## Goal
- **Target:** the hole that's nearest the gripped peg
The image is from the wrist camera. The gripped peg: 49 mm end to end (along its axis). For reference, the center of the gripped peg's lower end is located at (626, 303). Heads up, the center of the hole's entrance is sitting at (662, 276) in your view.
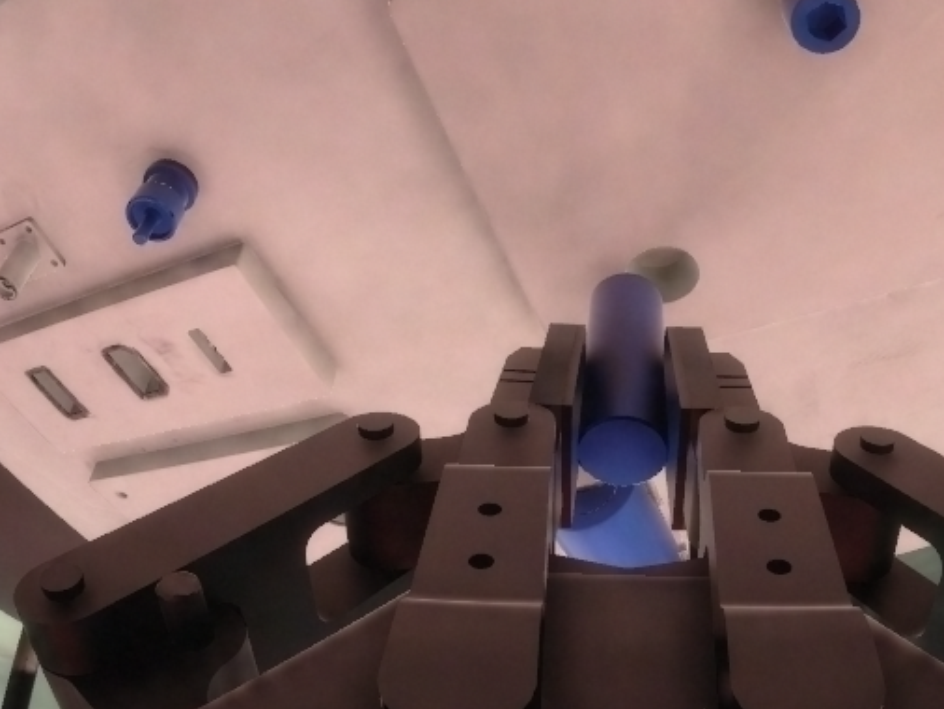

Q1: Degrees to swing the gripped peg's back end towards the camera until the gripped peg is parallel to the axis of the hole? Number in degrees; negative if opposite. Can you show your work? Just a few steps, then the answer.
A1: If it were straight, the gripped peg would be seen about 43° from end-on
It's seen about 31° from end-on
Its back end leans 43 - 31 = 12° nearer to the camera, so its leading end points further from the camera
Answer: -12
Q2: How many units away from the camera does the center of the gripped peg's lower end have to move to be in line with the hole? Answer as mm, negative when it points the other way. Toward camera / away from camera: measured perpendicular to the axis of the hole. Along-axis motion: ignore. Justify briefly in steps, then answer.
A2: Leading end at (626, 303), hole at (662, 276)
Gap along the axis ≈ 8.8 mm
Pushed straight in, it lands at (623, 277)
Its miss has a component of 3.4 px nearer to the camera
Scale that way ≈ 3.31 px/mm
Offset = 3.4 / 3.31 = 1.0 mm
Answer: 1.0
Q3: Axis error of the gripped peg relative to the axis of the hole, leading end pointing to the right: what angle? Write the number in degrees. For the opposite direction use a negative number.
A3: 3
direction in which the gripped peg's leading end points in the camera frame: [0.03, -0.46, 0.89]
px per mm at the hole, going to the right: 4.4
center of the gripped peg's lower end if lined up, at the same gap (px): (665, 302)
